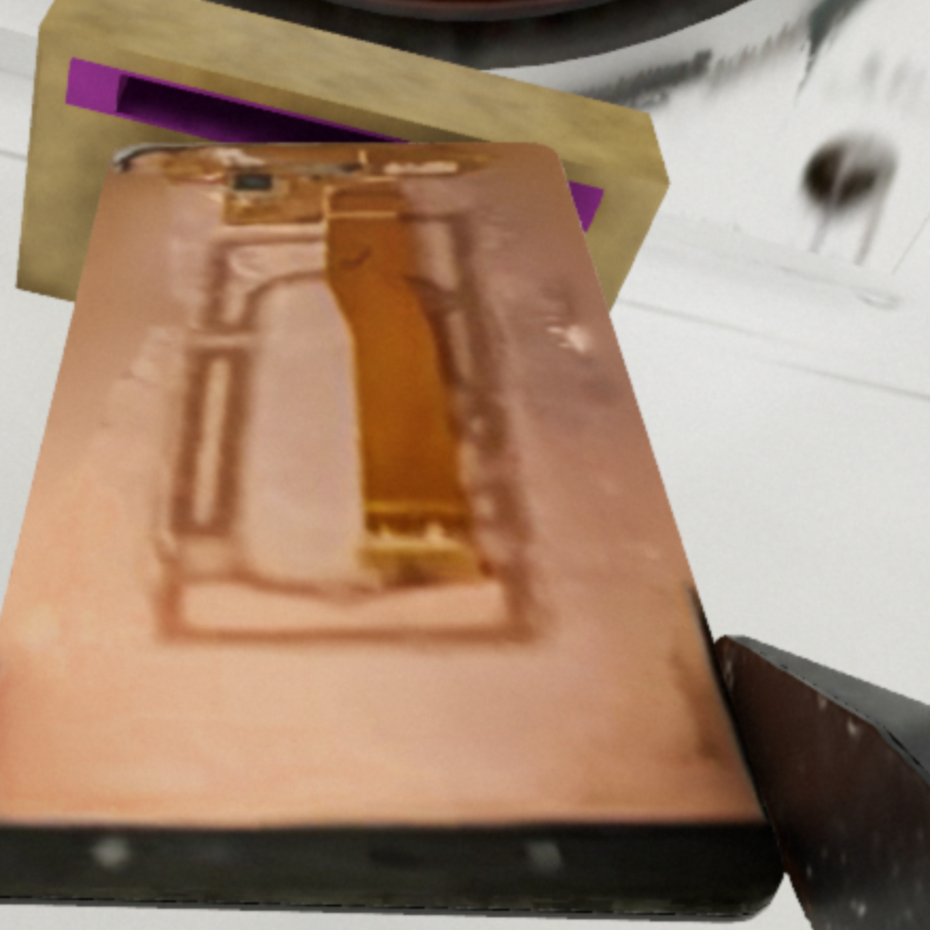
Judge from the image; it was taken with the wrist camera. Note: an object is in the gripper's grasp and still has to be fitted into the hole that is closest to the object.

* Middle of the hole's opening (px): (335, 146)
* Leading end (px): (331, 151)
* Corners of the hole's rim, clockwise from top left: (120, 73), (555, 181), (541, 216), (114, 111)
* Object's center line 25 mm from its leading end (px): (334, 221)
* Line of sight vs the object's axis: 23°
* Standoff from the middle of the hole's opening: 0.79 cm
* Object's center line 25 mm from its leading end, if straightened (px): (323, 220)
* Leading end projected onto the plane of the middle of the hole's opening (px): (333, 131)
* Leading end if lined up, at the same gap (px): (333, 166)
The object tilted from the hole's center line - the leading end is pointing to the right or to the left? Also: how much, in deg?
Left, 4°
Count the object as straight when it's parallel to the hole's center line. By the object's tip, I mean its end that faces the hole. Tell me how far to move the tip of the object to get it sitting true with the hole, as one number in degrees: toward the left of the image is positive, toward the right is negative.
-4°
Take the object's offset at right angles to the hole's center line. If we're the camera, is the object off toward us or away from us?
toward us
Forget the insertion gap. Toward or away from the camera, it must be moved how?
Away from the camera
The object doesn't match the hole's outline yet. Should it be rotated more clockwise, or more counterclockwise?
It should be rotated more clockwise.
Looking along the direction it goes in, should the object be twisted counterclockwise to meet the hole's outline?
No.
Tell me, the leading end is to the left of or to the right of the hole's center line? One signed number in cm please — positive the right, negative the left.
-0.06
